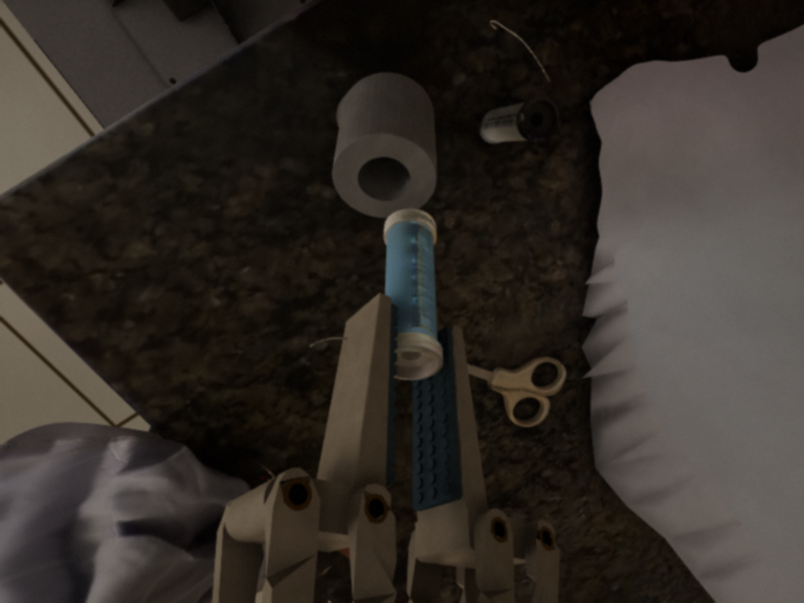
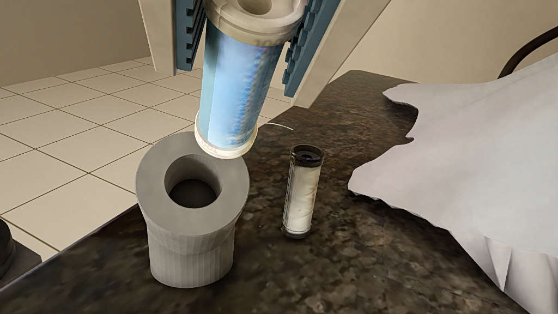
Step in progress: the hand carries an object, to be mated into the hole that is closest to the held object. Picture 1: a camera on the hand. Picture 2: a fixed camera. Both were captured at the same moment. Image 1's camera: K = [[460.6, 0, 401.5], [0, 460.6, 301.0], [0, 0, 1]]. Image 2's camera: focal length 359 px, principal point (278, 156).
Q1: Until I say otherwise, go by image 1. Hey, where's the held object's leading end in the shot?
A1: (410, 227)
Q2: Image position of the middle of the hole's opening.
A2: (384, 180)
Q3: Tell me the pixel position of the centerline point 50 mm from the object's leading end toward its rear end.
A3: (410, 336)
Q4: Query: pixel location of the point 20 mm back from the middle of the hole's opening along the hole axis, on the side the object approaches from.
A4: (382, 211)
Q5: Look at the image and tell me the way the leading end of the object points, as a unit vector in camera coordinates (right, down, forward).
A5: [0.01, -0.80, 0.60]
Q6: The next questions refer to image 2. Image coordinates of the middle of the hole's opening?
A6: (194, 180)
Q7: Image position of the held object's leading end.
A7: (225, 132)
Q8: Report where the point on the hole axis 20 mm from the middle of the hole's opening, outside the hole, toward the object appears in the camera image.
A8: (195, 161)
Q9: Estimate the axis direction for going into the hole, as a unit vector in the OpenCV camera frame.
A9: [-0.23, 0.40, 0.89]
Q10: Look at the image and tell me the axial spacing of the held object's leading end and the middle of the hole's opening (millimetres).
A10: 30.8 mm
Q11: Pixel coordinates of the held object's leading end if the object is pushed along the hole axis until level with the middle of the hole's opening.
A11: (217, 166)
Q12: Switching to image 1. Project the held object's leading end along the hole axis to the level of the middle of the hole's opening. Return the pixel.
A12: (410, 176)
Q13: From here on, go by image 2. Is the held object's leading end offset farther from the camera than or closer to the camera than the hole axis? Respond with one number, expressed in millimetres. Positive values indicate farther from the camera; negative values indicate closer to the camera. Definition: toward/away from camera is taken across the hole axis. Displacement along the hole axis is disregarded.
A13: +7.6
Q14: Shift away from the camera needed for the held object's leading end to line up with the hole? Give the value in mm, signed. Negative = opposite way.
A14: -7.6
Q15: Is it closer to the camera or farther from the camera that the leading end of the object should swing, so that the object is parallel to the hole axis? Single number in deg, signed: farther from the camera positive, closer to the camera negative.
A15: 0
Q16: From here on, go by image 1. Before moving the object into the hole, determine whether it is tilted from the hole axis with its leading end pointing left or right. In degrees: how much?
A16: 0°
